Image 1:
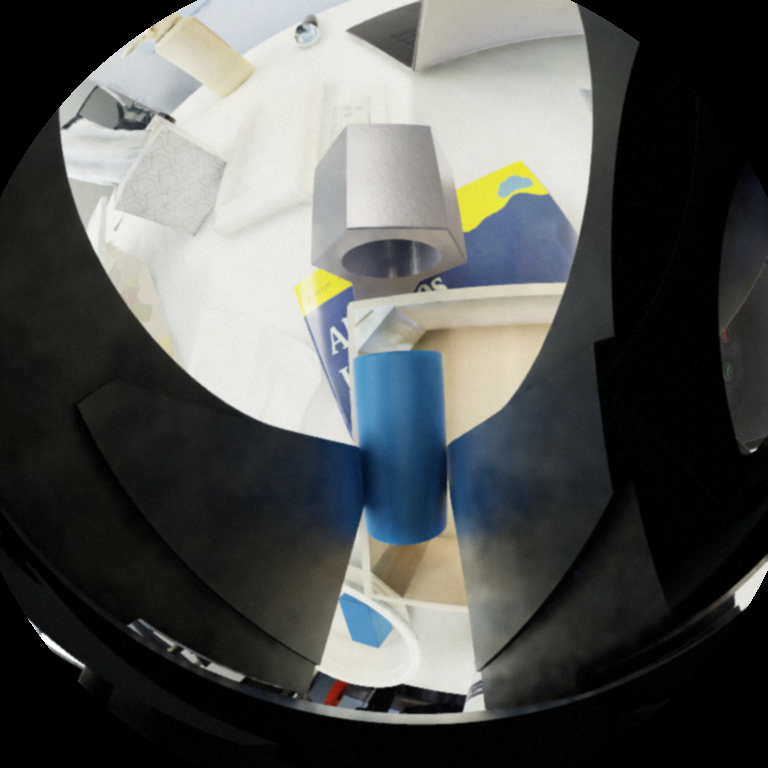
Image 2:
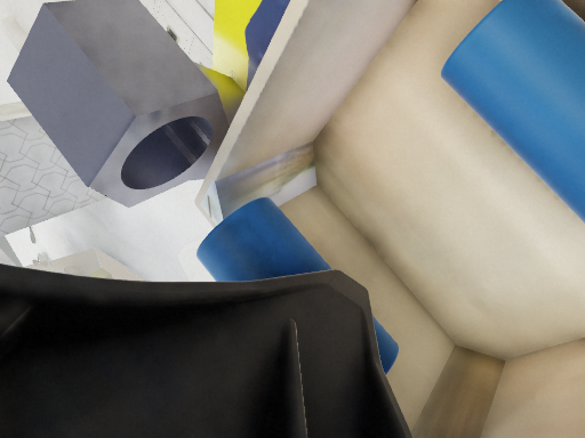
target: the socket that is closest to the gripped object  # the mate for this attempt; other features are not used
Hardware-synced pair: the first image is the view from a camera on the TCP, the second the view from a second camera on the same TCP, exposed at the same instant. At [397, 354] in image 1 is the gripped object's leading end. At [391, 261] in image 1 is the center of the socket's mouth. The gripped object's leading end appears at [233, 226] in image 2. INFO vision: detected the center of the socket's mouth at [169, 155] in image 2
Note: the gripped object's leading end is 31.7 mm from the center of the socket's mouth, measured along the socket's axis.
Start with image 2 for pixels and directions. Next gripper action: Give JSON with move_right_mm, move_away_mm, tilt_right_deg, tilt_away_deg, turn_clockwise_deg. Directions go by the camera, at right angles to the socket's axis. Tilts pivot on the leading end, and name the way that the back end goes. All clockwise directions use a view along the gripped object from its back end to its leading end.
{"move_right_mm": -1.3, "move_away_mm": -1.5, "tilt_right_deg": 0, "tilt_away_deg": 1, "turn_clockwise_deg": 0}
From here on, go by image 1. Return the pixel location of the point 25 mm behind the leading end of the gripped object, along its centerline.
[401, 430]
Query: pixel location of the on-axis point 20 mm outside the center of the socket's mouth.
[394, 318]
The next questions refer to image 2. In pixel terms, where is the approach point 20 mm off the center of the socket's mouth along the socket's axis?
[207, 200]
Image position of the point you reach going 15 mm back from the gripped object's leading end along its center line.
[263, 262]
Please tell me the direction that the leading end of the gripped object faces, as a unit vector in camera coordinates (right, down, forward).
[-0.65, -0.75, 0.16]
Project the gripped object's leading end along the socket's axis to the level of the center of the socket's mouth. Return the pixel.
[174, 154]
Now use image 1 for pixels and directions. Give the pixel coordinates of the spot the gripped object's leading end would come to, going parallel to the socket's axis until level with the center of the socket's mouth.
[391, 263]
